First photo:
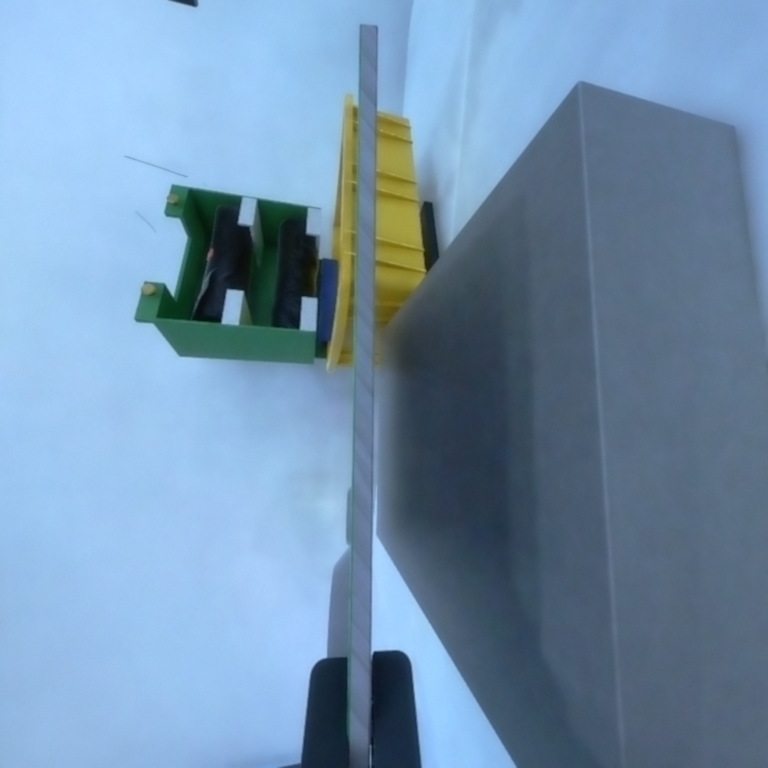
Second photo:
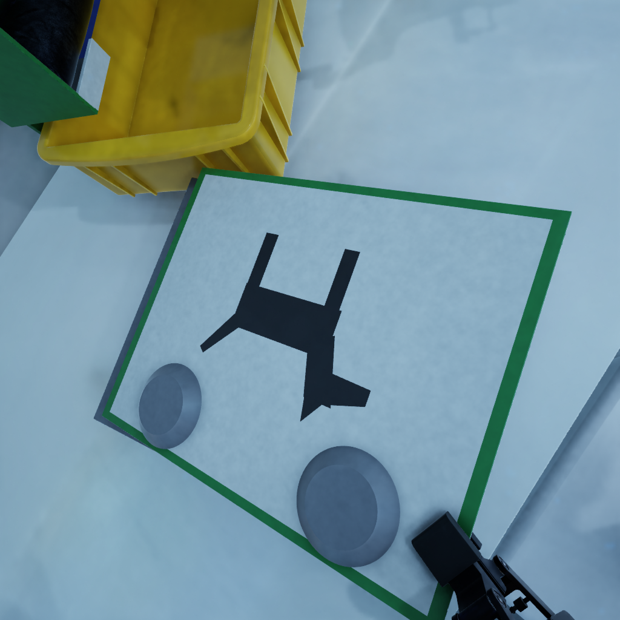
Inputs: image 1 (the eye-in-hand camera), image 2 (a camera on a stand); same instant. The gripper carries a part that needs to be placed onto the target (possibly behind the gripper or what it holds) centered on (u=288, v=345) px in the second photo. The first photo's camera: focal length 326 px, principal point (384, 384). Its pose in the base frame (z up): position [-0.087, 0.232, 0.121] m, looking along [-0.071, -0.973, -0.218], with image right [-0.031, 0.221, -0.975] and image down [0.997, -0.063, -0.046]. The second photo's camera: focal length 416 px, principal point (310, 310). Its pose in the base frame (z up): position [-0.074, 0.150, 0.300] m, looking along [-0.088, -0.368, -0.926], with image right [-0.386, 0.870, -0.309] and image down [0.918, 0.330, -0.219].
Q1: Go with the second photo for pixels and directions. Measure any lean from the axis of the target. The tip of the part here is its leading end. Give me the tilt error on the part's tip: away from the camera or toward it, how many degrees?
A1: Toward the camera, 8.7°

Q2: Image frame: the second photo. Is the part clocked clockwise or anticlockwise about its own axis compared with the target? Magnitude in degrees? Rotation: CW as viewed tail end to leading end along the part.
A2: 0.8° clockwise

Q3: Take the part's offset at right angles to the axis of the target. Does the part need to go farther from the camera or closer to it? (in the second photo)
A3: Farther from the camera, by 13.8 mm.

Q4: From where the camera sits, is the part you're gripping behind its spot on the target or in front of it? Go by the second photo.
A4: In front
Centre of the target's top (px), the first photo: (420, 434)
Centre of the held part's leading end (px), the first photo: (365, 426)
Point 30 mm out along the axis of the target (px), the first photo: (370, 433)
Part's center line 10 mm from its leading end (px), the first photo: (346, 426)
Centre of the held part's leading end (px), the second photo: (289, 336)
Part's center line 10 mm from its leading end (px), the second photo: (280, 333)
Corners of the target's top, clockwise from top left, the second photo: (190, 176), (543, 248), (437, 603), (91, 419)
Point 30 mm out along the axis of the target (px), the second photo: (269, 337)
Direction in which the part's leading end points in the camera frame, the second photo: [0.44, 0.25, 0.86]
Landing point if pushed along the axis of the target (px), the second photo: (310, 345)
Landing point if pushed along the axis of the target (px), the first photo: (429, 427)

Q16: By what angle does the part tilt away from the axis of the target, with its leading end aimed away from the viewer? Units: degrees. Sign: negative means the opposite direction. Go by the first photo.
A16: -8.8

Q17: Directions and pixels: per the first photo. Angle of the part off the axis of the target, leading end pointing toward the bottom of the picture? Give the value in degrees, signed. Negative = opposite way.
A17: -0.6
